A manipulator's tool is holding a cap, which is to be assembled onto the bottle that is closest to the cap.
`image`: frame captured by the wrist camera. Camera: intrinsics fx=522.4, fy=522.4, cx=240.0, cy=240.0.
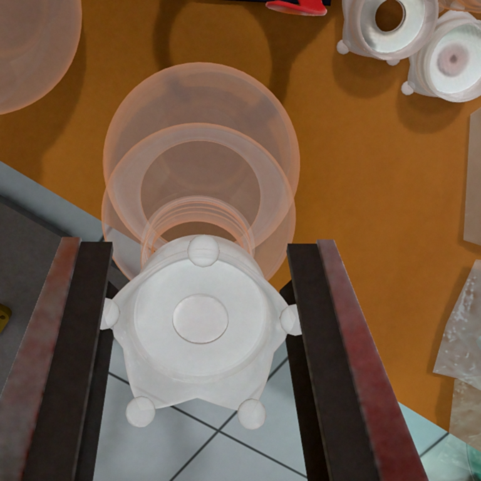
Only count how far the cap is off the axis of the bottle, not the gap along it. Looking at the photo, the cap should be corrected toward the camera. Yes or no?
No

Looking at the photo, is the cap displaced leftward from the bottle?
No

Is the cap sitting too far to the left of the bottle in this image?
No

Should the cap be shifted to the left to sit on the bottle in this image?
Yes

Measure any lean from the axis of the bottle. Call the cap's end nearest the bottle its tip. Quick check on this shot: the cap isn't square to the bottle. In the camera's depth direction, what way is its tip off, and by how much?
Away from the camera, 9°

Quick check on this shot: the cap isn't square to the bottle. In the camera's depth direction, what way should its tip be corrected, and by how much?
Toward the camera, 9°

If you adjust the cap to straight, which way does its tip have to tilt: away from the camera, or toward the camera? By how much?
Toward the camera, 9 degrees
